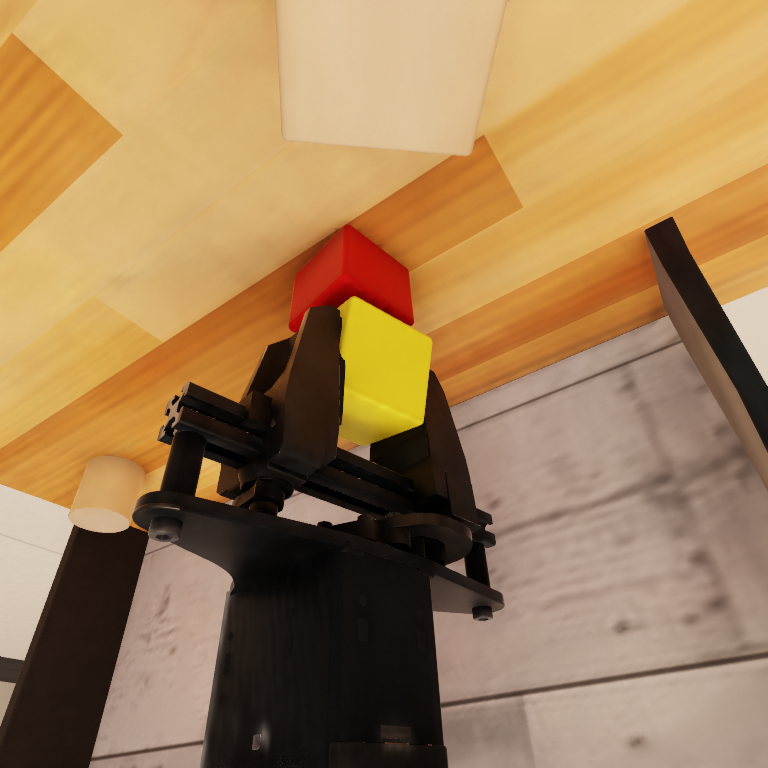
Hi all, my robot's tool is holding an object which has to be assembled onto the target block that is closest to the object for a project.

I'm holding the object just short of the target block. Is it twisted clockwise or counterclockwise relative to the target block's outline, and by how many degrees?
Counterclockwise, 6 degrees.
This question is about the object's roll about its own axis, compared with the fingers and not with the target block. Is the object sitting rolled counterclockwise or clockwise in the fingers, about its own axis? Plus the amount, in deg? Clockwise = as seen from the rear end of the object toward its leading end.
Counterclockwise, 6 deg
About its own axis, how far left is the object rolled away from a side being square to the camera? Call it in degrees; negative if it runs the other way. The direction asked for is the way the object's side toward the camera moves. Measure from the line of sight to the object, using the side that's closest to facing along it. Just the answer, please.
-30
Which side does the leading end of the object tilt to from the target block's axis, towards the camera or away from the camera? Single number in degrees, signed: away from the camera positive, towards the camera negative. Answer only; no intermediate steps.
-13
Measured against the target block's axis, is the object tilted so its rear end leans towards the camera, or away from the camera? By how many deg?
Away, 13 deg
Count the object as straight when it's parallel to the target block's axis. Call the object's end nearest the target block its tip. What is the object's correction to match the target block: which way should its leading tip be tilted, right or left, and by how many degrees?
Left, 9 degrees
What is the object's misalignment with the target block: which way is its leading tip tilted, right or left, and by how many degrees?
Right, 9 degrees
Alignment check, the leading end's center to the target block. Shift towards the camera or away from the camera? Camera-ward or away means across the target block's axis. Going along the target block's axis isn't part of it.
Away
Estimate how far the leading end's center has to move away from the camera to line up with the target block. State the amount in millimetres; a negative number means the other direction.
2.6
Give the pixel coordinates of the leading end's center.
[366, 335]
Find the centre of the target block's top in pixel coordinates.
[351, 327]
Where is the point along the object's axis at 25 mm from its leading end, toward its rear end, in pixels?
[354, 407]
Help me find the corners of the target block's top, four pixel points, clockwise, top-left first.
[286, 330], [345, 275], [416, 324], [356, 370]
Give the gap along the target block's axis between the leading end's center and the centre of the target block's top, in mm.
6.1 mm
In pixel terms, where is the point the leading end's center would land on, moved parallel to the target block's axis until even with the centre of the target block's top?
[366, 321]
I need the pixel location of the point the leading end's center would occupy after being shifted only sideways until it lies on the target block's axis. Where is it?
[351, 341]
